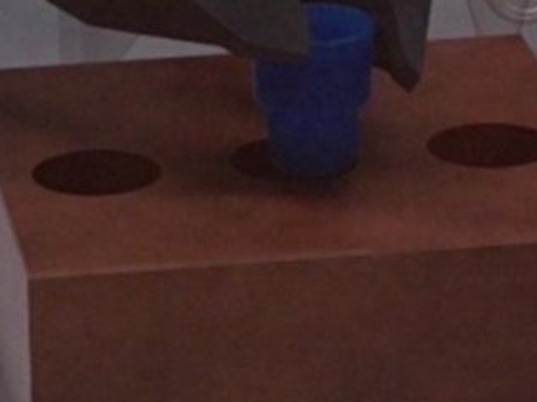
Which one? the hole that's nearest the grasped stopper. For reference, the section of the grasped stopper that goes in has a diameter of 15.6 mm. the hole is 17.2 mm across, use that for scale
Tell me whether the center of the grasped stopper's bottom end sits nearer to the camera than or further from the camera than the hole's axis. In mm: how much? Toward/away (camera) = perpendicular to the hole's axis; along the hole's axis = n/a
Nearer, 8.0 mm

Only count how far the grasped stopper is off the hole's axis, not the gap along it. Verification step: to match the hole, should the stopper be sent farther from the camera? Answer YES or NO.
YES

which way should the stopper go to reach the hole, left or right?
left

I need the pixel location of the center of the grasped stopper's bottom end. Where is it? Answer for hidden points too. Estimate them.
(313, 164)

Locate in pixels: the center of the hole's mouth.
(294, 158)

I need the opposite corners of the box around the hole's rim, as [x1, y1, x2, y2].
[230, 136, 359, 182]

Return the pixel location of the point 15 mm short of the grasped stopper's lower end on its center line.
(312, 56)

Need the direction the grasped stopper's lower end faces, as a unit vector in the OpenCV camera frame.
[0.02, 0.91, 0.41]

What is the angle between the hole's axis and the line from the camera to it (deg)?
69 degrees

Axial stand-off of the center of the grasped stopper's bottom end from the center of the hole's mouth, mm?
2.3 mm

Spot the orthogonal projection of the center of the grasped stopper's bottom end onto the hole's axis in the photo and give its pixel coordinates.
(294, 142)

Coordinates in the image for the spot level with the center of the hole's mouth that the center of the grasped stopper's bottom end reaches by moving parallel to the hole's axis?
(313, 180)

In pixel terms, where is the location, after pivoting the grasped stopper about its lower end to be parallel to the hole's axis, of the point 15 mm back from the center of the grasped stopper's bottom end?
(312, 56)

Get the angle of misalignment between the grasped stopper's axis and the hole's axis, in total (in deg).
1 degree
